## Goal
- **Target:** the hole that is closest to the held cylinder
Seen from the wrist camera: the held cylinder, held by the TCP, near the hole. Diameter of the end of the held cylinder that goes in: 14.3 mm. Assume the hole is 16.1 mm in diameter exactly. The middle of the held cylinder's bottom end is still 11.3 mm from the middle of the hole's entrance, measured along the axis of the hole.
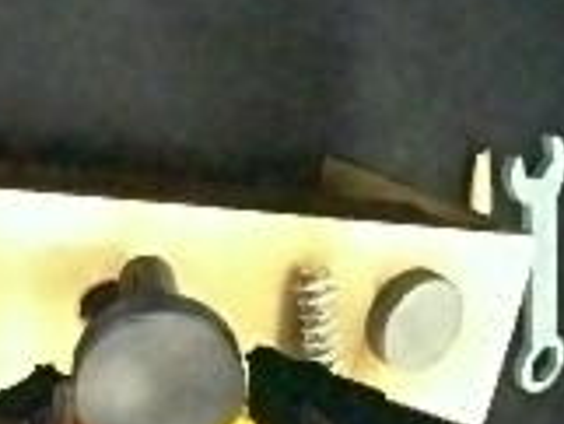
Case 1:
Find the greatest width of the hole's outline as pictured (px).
62
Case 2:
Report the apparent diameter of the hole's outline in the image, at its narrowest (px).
55
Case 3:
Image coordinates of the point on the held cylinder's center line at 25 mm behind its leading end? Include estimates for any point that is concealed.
(151, 324)
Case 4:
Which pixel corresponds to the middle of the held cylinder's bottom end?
(147, 280)
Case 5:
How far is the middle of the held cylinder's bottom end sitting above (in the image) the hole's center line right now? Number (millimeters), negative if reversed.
11.5
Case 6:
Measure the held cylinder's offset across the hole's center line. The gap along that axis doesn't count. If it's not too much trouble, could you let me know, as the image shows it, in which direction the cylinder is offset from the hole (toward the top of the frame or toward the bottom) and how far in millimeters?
Toward the top of the frame, 11.5 mm
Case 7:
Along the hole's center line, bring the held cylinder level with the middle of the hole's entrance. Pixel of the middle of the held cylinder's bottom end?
(133, 265)
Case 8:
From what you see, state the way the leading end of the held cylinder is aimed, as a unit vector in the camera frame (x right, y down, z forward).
[-0.02, -0.30, 0.96]
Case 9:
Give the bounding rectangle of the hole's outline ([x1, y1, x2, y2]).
[78, 280, 138, 338]
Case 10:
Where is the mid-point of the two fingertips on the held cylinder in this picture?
(157, 374)
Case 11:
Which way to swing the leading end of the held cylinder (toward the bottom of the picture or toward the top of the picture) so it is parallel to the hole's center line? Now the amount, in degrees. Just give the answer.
1° down
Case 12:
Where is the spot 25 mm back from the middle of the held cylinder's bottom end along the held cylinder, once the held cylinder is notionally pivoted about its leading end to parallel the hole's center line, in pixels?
(183, 320)
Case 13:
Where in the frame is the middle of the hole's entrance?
(109, 309)
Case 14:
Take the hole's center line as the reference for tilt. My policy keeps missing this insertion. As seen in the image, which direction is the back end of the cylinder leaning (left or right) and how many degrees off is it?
Left, 16 degrees
